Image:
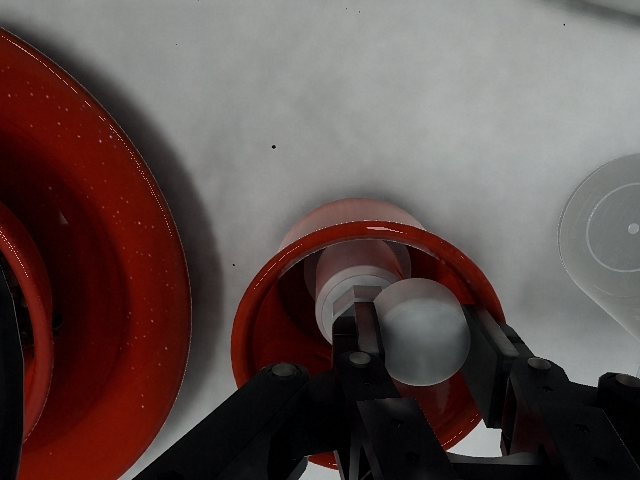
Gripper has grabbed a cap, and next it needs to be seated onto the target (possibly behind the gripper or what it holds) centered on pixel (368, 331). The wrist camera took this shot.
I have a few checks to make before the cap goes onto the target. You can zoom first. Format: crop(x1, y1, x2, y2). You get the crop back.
crop(270, 210, 530, 470)
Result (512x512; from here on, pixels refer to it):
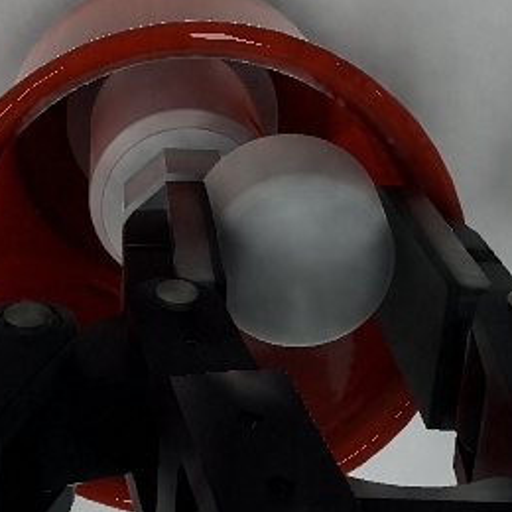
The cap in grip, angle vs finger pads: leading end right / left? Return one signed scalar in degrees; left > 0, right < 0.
0
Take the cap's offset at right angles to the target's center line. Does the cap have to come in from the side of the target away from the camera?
No
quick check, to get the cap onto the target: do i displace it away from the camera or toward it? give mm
away from the camera, 1.9 mm
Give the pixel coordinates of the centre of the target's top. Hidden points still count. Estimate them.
(193, 239)
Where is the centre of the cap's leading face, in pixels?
(285, 223)
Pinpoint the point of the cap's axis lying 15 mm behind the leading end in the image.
(301, 266)
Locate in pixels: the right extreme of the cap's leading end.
(379, 199)
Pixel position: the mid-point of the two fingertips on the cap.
(282, 237)
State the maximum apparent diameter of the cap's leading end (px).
192 px
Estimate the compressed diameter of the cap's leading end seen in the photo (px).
172 px
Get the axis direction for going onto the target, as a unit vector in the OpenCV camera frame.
[0.02, -0.26, 0.96]
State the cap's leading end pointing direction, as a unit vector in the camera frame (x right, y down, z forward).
[0.02, -0.28, 0.96]
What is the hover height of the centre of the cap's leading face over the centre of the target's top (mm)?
6.7 mm
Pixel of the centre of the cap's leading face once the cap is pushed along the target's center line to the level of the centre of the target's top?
(278, 207)
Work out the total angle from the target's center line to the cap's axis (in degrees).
1°
